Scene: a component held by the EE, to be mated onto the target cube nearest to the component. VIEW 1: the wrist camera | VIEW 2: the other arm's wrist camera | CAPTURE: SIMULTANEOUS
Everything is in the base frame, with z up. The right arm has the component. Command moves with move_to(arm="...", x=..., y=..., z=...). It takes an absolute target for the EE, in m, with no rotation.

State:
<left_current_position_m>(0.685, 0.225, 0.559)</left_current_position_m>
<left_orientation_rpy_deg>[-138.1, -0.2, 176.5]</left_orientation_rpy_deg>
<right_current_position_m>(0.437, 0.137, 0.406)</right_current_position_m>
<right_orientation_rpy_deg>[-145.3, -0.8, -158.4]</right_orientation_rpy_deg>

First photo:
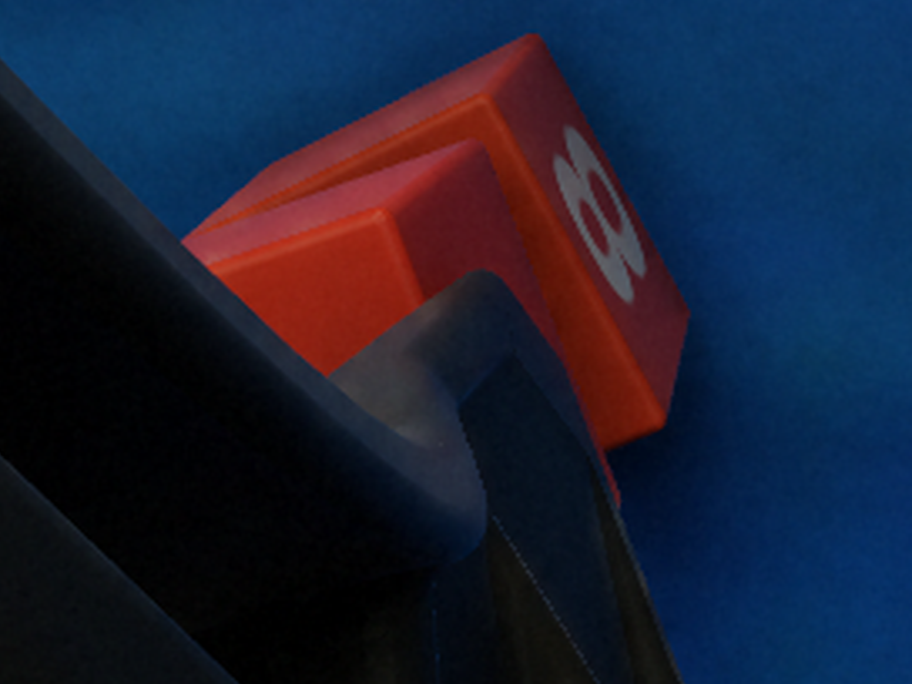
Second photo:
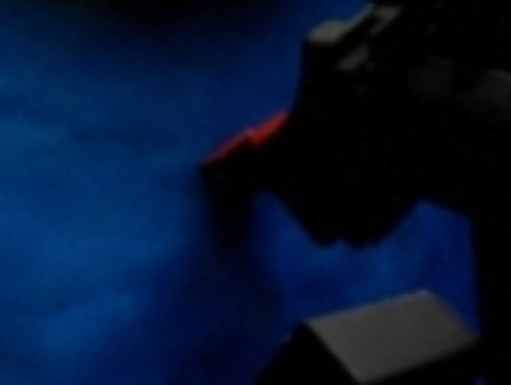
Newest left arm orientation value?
[-138.1, -0.2, 176.5]
